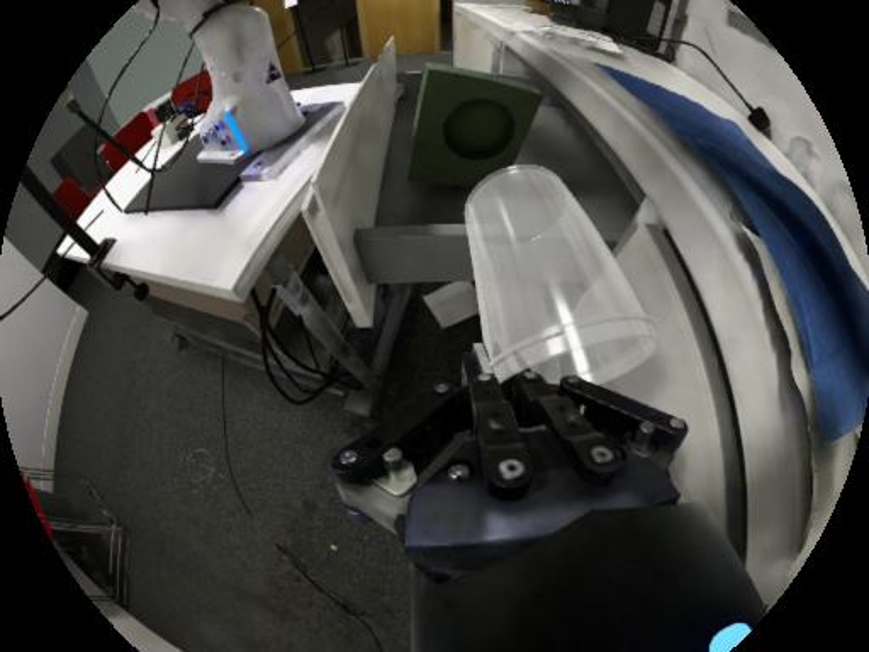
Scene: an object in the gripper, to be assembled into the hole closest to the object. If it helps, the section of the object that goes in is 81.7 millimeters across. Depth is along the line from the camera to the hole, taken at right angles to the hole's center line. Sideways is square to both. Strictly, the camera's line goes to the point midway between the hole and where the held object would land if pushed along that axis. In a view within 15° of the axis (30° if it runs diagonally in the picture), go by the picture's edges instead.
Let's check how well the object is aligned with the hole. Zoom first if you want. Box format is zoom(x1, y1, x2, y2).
zoom(250, 0, 780, 530)
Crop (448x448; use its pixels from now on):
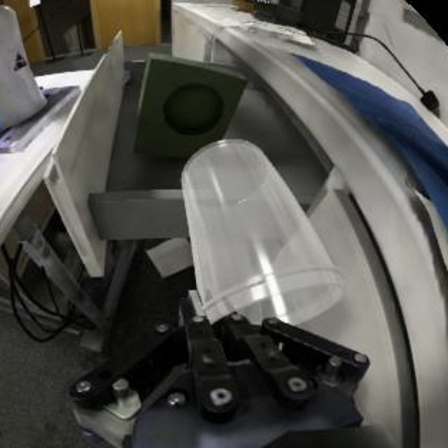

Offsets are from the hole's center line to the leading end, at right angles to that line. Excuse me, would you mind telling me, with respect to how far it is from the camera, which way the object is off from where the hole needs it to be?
Too near the camera

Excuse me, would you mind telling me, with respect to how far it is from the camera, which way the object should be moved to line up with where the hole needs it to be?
Farther from the camera
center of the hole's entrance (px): (194, 110)
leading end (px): (225, 175)
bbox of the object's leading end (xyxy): [181, 138, 266, 205]
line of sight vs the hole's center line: 29°
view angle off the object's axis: 45°
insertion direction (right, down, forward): [-0.11, -0.88, 0.45]
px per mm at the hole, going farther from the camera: 0.6

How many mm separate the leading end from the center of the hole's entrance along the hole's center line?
Hard to tell at this size: about 150 to 188 mm. A closer look would settle it.
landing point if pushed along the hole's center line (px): (189, 100)
